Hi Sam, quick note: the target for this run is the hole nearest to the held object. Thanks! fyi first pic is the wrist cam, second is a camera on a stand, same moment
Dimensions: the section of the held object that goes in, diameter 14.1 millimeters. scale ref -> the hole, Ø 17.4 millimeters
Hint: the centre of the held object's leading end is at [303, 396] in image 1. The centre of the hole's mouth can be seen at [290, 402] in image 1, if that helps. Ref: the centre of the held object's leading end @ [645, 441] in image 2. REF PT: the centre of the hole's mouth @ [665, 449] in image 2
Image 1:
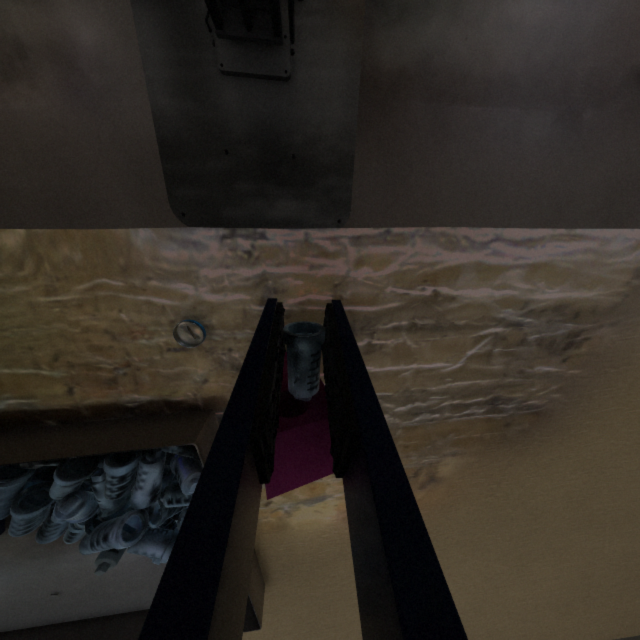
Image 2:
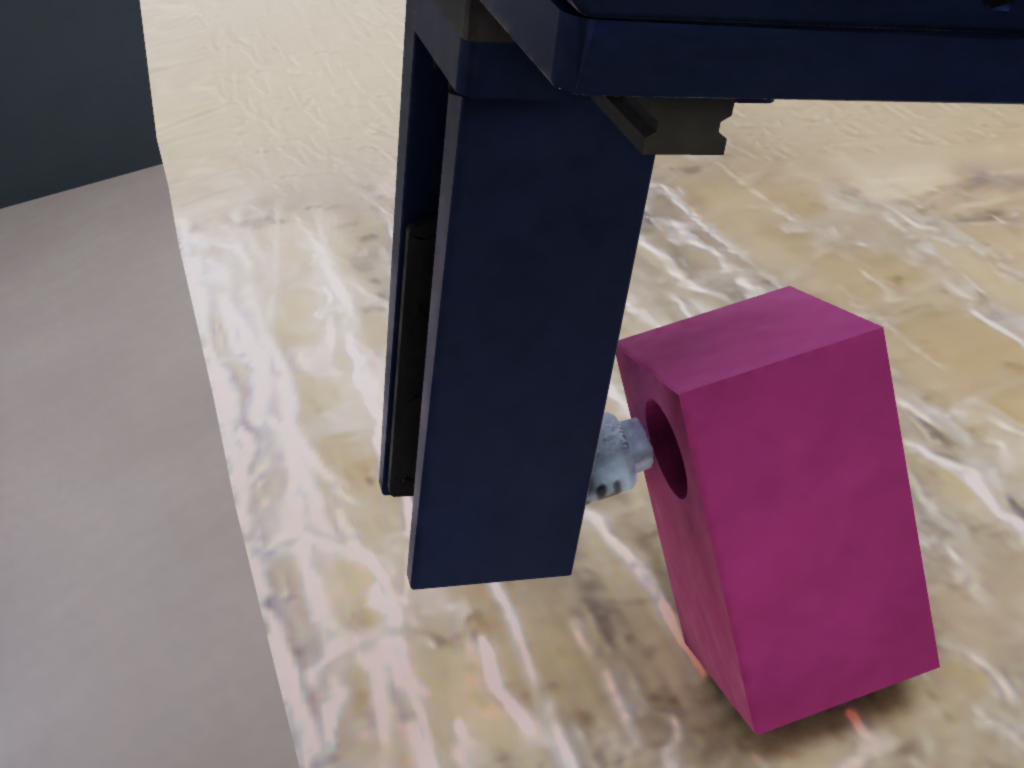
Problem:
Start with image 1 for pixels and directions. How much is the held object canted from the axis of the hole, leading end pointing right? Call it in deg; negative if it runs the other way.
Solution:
-1
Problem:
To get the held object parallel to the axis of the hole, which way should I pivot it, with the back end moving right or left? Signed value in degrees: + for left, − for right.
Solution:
1
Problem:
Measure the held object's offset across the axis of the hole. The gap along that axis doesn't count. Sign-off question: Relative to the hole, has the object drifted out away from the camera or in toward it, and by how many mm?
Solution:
Out away from the camera, 2 mm
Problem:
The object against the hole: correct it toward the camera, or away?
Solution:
toward the camera
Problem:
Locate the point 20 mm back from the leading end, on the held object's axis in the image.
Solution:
[303, 357]
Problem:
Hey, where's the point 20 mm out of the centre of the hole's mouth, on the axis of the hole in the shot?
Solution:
[289, 363]
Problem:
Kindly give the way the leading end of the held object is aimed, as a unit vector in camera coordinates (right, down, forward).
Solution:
[-0.03, 0.94, 0.33]
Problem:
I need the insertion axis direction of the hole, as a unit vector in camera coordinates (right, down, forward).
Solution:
[-0.02, 0.94, 0.33]
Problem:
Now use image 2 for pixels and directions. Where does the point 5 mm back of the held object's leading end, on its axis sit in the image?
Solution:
[618, 450]
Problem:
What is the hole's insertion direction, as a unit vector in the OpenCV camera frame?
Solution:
[0.94, -0.30, 0.14]
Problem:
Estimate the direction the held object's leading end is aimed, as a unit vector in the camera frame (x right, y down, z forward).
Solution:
[0.95, -0.30, 0.13]
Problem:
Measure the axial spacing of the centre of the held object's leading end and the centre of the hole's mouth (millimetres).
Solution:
1 mm
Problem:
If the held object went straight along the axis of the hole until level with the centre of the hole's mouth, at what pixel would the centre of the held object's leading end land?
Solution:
[654, 438]
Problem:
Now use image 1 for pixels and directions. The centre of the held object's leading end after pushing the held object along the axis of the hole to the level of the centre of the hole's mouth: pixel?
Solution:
[303, 398]
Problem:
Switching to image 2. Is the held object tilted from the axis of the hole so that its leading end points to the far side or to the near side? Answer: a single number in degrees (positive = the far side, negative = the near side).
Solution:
-1
